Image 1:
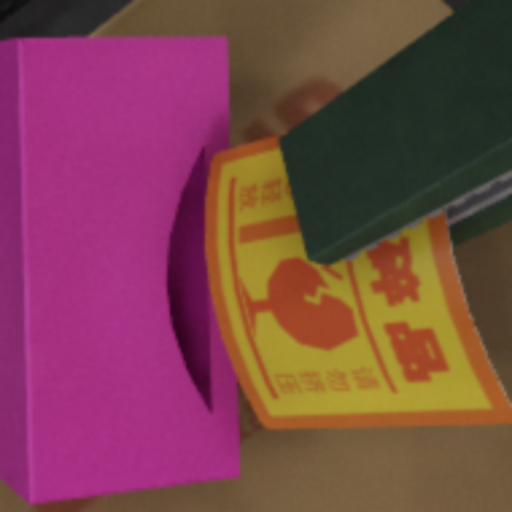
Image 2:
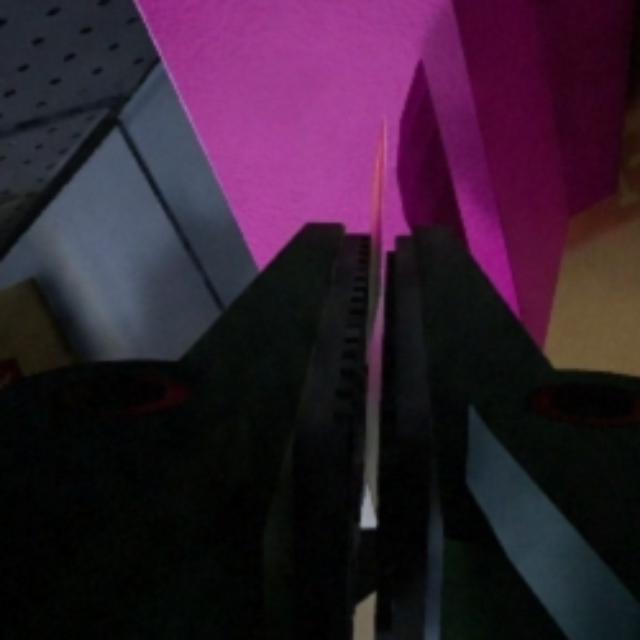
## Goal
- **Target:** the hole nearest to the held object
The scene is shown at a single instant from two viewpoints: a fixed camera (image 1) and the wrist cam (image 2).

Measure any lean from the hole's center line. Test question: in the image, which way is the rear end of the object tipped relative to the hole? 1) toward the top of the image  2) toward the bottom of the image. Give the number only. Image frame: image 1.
1

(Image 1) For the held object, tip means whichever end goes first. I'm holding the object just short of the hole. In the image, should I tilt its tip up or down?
Up

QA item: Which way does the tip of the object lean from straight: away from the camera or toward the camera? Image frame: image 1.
The tip leans 12° toward the camera.

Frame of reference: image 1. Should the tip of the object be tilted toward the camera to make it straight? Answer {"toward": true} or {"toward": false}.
{"toward": false}
